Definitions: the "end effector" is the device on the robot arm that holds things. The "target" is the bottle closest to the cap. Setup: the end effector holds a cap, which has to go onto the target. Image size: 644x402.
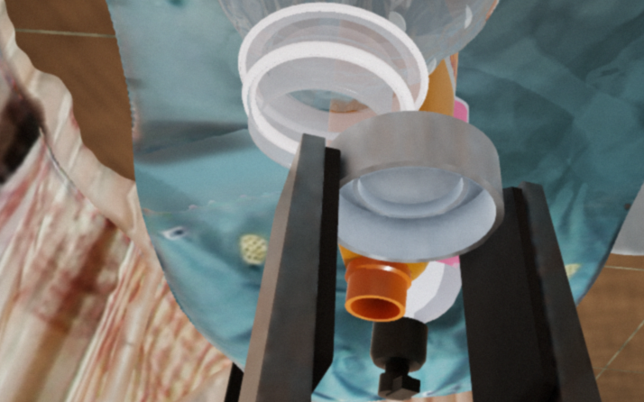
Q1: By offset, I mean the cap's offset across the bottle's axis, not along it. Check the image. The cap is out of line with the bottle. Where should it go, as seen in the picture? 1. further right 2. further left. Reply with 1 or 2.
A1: 2

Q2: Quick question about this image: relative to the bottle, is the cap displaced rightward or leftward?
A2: It's displaced rightward.

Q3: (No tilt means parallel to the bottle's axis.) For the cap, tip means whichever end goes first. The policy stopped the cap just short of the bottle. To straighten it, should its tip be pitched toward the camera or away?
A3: Its tip should be pitched toward the camera.

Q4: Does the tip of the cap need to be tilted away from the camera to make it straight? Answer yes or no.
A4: no

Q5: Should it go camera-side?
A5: Yes.

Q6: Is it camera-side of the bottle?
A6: No.

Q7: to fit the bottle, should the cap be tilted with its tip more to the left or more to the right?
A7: right

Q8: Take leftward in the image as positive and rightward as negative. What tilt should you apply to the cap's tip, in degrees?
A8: -4.4°
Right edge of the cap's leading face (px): (496, 171)
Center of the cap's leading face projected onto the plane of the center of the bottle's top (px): (410, 151)
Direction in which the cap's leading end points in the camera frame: [0.05, -0.82, 0.57]
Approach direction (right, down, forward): [0.12, -0.83, 0.55]
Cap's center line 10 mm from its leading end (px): (410, 208)
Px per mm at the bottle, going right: 5.1
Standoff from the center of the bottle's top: 3.5 mm
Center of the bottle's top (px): (322, 134)
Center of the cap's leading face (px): (409, 166)
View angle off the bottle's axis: 51.8 degrees
